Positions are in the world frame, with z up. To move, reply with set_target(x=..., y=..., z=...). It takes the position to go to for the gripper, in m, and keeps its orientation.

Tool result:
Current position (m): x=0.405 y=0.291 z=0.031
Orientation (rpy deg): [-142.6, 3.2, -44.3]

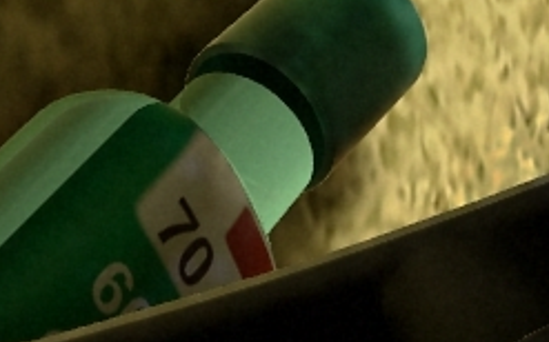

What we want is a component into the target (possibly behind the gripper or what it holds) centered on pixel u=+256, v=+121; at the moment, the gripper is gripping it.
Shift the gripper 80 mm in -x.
set_target(x=0.325, y=0.291, z=0.031)
